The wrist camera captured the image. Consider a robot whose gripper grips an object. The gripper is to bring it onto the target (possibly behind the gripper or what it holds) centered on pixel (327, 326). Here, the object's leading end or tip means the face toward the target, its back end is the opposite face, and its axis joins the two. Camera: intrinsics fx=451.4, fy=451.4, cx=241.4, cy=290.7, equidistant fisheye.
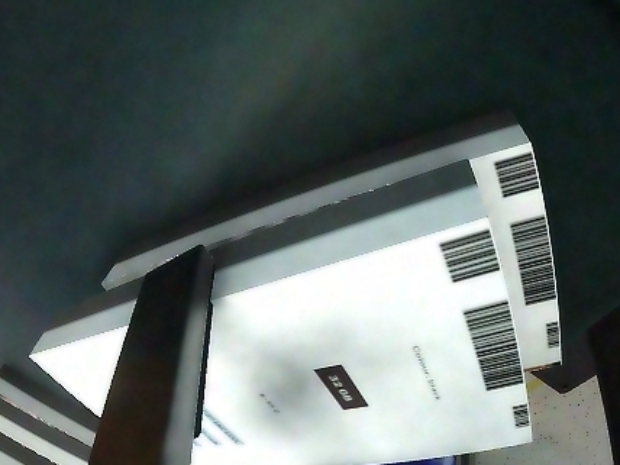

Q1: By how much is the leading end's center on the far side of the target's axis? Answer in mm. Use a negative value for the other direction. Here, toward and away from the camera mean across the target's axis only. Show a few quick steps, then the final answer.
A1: Leading end at (276, 348), target at (327, 326)
Gap along the axis ≈ 9.4 mm
Pushed straight on, it lands at (282, 327)
Its miss has a component of 11.8 px away from the camera
Scale that way ≈ 1.9 px/mm
Offset = 11.8 / 1.9 = 6.2 mm
So: +6.2
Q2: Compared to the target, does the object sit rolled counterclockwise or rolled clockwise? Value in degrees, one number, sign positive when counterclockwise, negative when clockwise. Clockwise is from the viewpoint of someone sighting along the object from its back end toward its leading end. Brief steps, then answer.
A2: Across its leading end, its midline runs from (127, 377) to (507, 292)
Matched to the target, that would run from (125, 375) to (508, 296)
So it's rolled about 1° counterclockwise
So: +1
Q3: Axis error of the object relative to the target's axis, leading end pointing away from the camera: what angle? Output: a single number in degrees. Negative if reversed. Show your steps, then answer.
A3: If it were straight, the object would be seen about 53° from end-on
It's seen about 52° from end-on
Its back end leans 53 - 52 = 1° toward the camera, so its leading end points away from the camera
So: +1
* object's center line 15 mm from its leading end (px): (267, 383)
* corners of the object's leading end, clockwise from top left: (58, 310), (468, 157), (524, 380), (186, 429)
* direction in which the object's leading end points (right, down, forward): [0.25, -0.68, 0.69]
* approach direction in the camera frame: [0.27, -0.68, 0.68]
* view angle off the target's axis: 48 deg
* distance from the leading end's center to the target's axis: 16.2 mm
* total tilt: 2 deg
